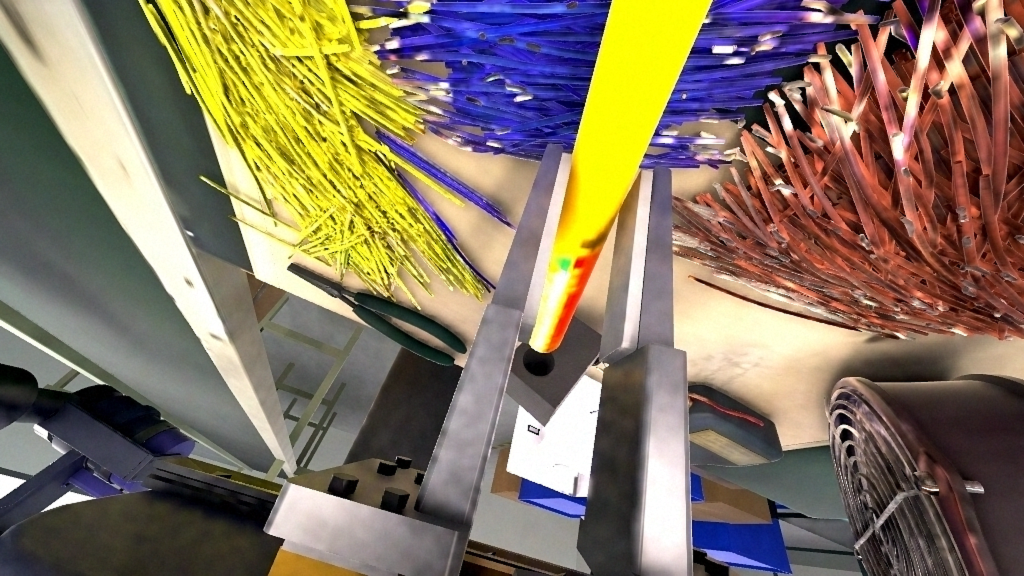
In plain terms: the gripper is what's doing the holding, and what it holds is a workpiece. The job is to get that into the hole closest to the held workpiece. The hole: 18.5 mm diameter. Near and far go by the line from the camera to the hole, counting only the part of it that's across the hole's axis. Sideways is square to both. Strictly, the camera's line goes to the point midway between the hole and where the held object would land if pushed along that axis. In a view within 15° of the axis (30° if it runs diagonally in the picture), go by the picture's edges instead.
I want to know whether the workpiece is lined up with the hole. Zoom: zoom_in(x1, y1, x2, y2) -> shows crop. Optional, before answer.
zoom_in(410, 220, 630, 440)
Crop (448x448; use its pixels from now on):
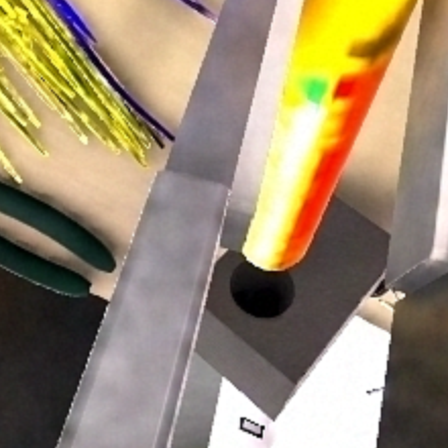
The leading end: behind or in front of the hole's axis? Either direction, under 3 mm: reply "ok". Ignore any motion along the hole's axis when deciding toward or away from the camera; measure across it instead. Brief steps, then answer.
Leading end at [270, 241], hole at [262, 287]
Gap along the axis ≈ 33.0 mm
Pushed straight in, it lands at [249, 302]
Its miss has a component of 18.4 px toward the viewer
Scale that way ≈ 3.23 px/mm
Offset = 18.4 / 3.23 = 5.7 mm
Answer: in front
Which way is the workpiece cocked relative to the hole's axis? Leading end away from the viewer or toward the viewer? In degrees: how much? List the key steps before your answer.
If it were straight, the workpiece would be seen about 32° from end-on
It's seen about 31° from end-on
Its tail end leans 32 - 31 = 1° toward the viewer, so its leading end points away from the viewer
Answer: away, 1°
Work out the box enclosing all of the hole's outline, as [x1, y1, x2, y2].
[229, 258, 294, 317]
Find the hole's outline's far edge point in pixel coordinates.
[271, 259]
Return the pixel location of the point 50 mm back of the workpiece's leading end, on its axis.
[318, 105]
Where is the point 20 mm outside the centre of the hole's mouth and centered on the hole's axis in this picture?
[274, 252]
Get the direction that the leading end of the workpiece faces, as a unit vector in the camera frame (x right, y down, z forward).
[-0.10, 0.61, 0.78]
